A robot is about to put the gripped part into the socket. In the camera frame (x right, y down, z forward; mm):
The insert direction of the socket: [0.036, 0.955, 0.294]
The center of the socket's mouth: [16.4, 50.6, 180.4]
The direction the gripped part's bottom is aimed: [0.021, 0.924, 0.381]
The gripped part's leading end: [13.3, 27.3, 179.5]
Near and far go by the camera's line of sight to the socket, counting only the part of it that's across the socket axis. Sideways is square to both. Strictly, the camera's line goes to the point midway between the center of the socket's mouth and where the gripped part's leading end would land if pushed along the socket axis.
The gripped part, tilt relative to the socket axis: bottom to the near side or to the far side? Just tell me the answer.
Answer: Far side

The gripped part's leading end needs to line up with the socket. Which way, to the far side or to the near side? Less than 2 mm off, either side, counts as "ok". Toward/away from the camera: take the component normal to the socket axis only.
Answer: Near side

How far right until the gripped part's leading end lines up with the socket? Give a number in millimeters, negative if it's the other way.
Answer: +2.7

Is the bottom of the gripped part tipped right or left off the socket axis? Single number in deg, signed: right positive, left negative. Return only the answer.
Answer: -1
